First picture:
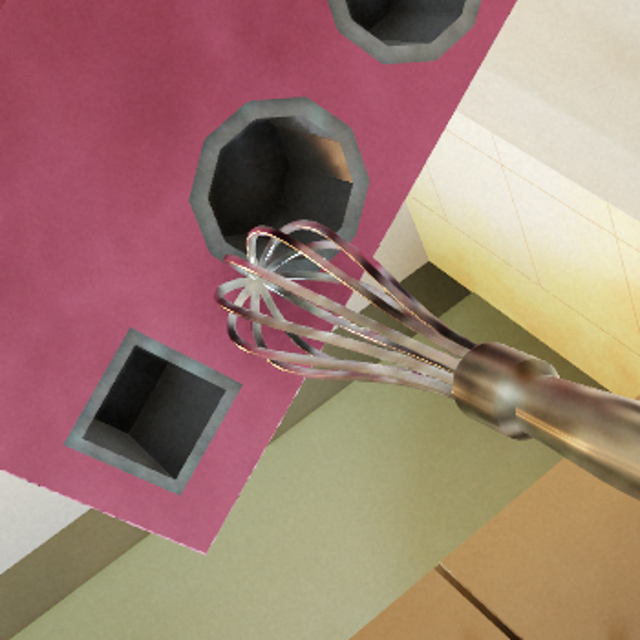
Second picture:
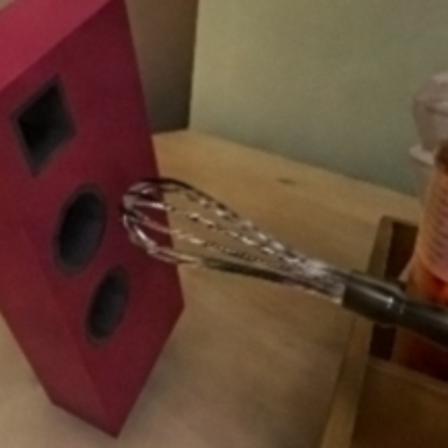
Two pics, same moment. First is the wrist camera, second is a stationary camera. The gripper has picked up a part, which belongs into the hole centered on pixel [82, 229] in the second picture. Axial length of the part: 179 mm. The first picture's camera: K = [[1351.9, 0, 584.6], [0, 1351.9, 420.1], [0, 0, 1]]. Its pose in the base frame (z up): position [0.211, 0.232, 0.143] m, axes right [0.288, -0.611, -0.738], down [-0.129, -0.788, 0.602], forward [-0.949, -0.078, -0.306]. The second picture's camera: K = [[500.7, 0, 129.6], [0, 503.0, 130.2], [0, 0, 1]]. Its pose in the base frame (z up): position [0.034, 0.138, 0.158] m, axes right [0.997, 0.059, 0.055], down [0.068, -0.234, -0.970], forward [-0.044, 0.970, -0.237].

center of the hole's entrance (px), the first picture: (282, 190)
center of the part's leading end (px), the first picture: (256, 277)
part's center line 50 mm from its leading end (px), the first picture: (456, 367)
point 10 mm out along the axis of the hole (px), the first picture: (308, 198)
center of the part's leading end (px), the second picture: (125, 202)
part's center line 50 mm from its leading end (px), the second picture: (321, 278)
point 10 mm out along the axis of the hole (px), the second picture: (111, 239)
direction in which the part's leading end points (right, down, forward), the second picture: [-0.81, -0.24, 0.53]
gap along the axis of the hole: 15.7 mm
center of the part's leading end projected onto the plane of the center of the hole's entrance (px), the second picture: (77, 188)
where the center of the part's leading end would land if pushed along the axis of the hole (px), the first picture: (218, 259)
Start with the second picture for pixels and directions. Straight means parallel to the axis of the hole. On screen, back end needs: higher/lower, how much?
Higher, 4.7°
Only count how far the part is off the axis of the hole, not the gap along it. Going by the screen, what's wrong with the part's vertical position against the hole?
It's high
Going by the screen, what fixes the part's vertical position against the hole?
Bring it lower
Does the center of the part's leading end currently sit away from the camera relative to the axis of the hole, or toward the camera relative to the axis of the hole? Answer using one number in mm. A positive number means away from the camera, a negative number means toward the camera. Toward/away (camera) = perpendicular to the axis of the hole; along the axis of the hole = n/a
-8.8
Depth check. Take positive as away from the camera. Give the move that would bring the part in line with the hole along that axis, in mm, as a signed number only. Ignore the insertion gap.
+8.8
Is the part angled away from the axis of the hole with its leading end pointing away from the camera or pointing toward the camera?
away
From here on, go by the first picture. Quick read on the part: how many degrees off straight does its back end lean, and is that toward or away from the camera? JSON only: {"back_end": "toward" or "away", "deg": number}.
{"back_end": "away", "deg": 5.1}
